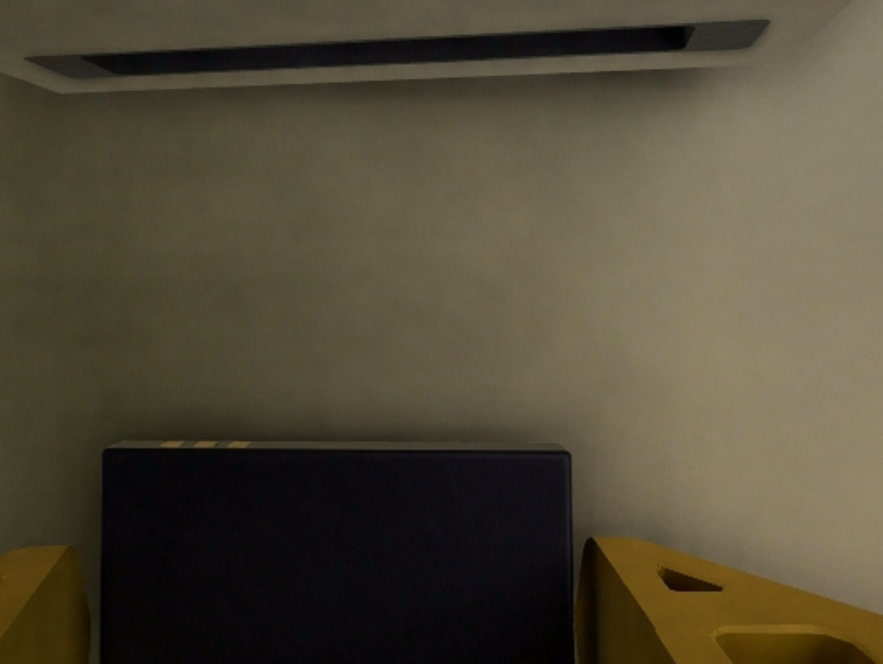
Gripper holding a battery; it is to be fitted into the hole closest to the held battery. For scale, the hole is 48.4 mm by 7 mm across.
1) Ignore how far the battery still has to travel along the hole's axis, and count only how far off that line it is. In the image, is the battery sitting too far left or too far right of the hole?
Left
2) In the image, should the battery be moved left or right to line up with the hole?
Right
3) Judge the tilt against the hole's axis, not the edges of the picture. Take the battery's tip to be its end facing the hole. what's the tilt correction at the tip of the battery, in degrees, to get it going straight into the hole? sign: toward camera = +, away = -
+2°
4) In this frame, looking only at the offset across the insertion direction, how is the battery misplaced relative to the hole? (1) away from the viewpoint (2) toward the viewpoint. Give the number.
1
